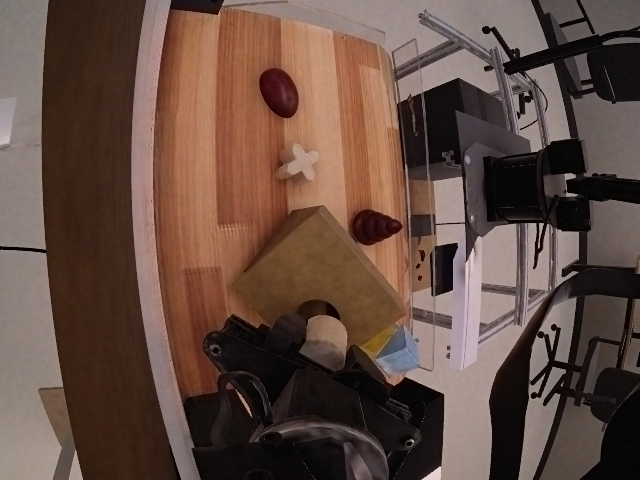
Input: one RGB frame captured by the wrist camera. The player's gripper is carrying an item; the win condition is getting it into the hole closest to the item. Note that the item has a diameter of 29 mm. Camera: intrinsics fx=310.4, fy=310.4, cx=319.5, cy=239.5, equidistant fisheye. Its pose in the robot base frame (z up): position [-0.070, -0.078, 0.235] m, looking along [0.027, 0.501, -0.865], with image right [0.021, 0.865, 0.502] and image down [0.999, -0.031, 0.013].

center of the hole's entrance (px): (317, 320)
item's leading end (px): (324, 335)
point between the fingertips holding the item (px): (320, 345)
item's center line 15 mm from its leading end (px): (321, 347)
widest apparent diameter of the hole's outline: 46 px
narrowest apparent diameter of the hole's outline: 40 px
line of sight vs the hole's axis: 27.4 deg
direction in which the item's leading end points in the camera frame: [0.12, -0.21, 0.97]
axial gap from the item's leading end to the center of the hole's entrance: 14 mm
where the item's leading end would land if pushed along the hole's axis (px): (326, 325)
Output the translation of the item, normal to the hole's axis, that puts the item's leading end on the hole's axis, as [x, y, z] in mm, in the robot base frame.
[-3.4, -5.2, -3.2]
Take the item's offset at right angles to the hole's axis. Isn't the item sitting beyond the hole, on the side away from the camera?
Yes
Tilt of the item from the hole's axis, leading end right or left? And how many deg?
right, 0.1 deg
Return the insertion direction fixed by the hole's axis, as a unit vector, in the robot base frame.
[-0.17, 0.60, -0.78]
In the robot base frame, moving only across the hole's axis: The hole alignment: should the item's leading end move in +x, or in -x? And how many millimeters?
-x, 3 mm
